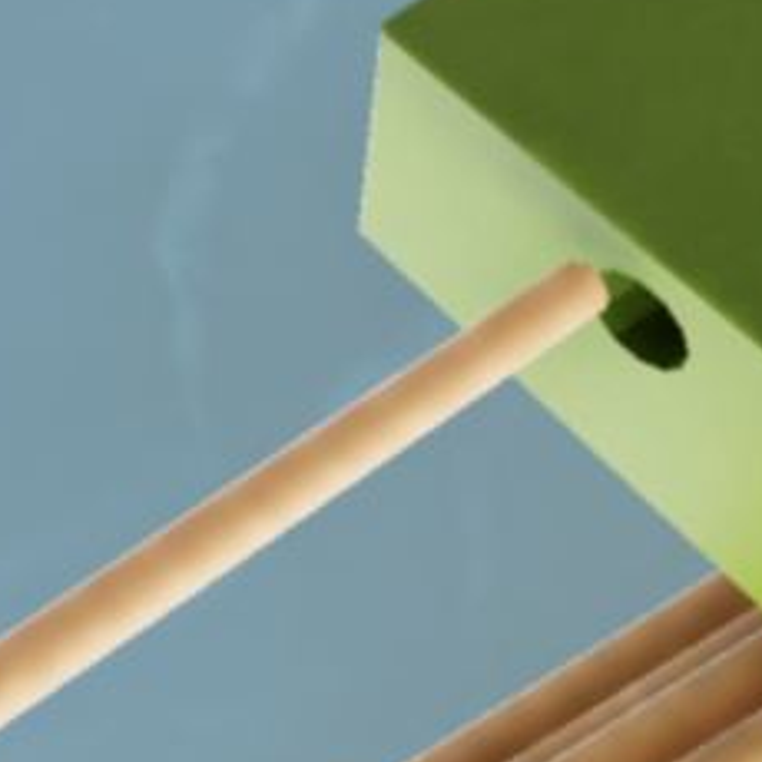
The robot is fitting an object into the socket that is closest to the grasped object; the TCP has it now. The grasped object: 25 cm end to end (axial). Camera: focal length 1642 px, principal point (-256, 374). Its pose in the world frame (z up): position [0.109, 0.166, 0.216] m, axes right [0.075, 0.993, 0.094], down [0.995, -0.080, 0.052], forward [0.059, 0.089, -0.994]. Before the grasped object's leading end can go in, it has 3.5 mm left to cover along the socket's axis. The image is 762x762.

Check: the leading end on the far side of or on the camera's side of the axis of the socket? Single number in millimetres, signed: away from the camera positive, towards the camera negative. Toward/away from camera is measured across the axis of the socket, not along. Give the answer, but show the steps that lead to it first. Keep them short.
Leading end at (591, 281), socket at (637, 320)
Gap along the axis ≈ 3.5 mm
Pushed straight in, it lands at (623, 259)
Its miss has a component of 29.7 px towards the camera
Scale that way ≈ 5.62 px/mm
Offset = 29.7 / 5.62 = 5.3 mm
Answer: -5.3

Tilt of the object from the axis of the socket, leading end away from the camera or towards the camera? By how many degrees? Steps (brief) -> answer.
If it were straight, the object would be seen about 63° from end-on
It's seen about 63° from end-on
Its tail end leans 63 - 63 = 0°
Answer: 0°

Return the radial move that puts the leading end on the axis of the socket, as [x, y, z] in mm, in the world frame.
[5.8, 3.2, -3.2]

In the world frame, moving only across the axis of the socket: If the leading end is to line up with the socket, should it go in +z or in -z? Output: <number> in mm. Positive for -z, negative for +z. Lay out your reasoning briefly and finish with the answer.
Move down in the image ≈ 5.1 mm, along [0.82, 0.46, 0.35]
Move away from the camera ≈ 5.3 mm, along [0.30, 0.17, -0.94]
z: 5.1 × 0.35 + 5.3 × -0.94 = -3.2 mm
Answer: 3.2

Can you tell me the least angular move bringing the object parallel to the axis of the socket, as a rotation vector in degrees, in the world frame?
[0, 0, 0]

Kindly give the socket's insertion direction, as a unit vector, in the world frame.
[-0.49, 0.87, 0.00]

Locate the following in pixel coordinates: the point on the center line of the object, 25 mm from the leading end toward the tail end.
(363, 435)

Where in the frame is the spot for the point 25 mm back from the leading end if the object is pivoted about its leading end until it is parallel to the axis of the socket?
(364, 437)

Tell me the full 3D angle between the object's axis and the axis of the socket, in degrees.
0
